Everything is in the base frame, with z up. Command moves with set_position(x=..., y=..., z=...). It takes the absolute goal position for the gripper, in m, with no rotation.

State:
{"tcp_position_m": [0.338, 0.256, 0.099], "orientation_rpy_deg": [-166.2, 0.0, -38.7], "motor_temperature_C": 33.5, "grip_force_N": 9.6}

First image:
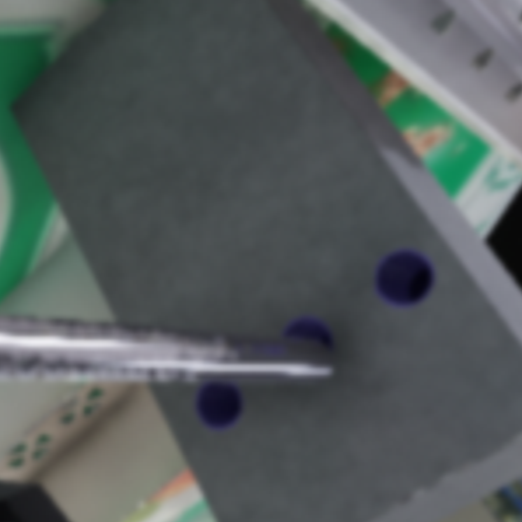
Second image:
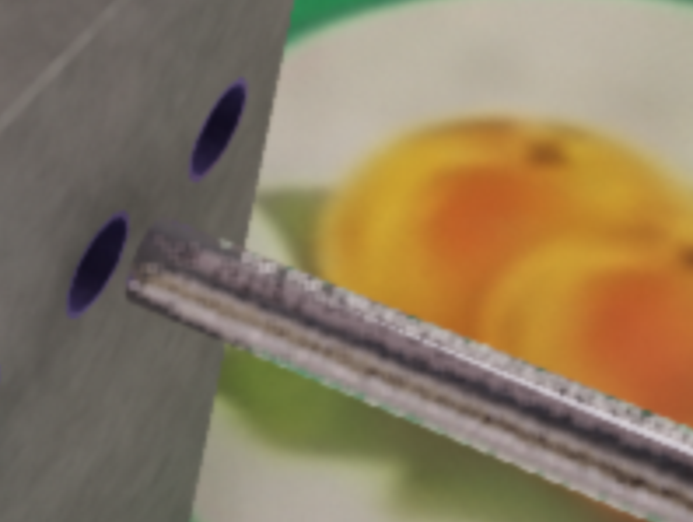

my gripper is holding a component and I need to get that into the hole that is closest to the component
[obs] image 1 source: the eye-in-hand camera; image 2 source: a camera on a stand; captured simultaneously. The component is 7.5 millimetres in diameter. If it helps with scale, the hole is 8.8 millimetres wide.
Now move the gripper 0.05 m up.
set_position(x=0.338, y=0.256, z=0.149)
